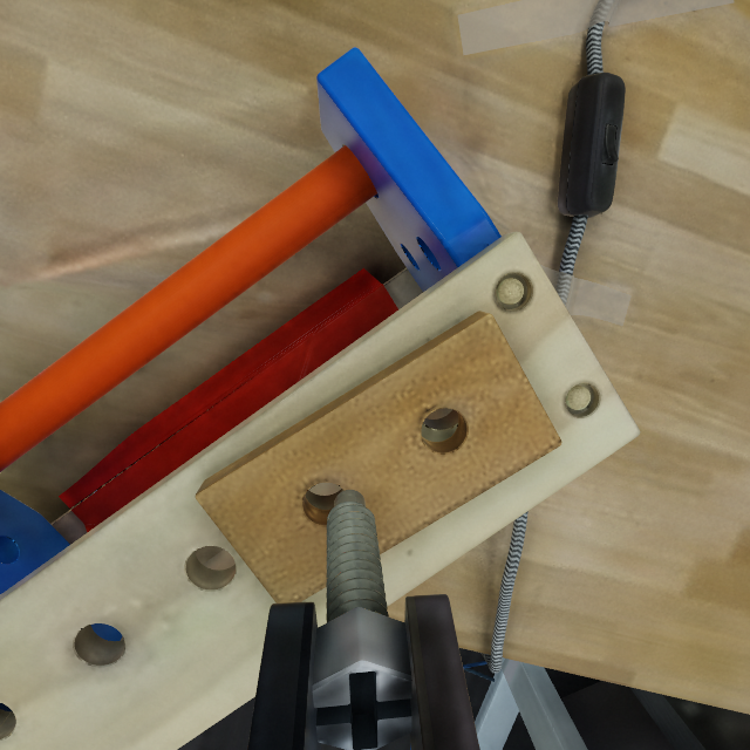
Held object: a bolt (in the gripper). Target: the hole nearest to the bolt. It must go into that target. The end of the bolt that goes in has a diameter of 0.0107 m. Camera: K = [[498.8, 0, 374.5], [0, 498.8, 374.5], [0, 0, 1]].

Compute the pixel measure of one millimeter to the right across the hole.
3.8
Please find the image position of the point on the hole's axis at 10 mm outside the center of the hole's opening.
[325, 523]
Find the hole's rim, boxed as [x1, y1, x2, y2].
[302, 482, 349, 525]
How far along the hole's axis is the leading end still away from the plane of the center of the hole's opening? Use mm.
10.7 mm
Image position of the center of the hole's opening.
[325, 504]
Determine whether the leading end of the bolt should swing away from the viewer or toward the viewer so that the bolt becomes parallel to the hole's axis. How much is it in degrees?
Away, 10 degrees
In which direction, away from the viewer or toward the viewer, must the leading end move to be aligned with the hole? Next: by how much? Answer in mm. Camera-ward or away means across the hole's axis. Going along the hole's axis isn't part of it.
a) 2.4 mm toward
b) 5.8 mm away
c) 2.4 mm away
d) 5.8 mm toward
b
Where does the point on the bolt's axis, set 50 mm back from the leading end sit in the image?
[363, 704]
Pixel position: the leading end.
[349, 501]
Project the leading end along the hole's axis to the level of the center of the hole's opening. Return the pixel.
[348, 482]
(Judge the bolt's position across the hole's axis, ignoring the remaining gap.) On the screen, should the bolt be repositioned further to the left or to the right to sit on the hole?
It should be repositioned further to the left.
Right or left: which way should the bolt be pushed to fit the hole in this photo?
It should be pushed to the left.
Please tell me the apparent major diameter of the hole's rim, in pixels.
47 px
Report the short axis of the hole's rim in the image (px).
42 px
